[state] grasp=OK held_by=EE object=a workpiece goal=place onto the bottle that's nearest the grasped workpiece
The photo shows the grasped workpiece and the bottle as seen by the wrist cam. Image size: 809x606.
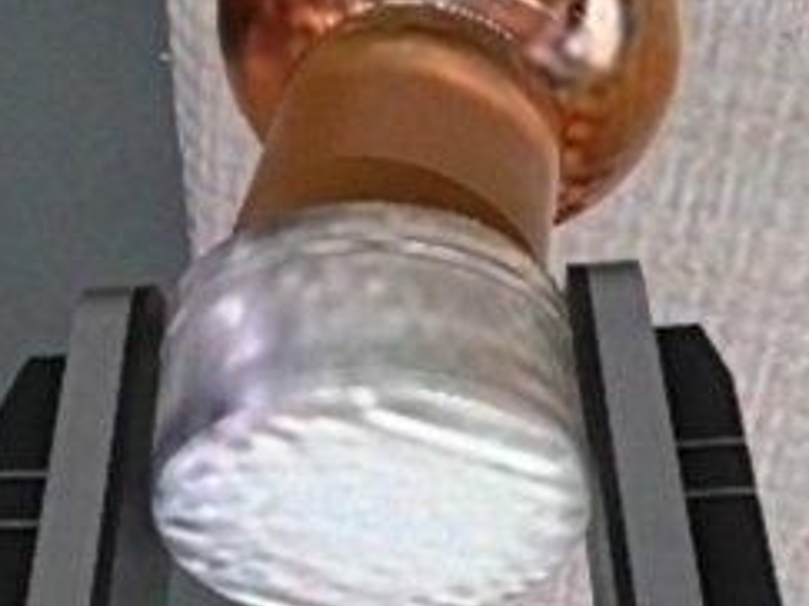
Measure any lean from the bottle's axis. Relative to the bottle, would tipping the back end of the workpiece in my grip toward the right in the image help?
No
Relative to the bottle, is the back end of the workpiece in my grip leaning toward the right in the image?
Yes
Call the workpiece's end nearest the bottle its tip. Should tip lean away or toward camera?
away
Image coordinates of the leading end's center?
(368,338)
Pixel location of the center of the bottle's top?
(384,280)
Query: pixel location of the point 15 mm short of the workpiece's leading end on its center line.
(367,481)
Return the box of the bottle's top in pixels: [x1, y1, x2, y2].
[230, 155, 547, 391]
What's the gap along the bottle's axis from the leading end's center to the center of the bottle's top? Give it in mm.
8 mm
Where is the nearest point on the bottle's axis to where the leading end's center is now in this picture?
(368,338)
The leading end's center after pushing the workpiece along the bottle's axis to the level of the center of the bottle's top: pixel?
(384,280)
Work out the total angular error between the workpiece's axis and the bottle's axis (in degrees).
13.0 degrees
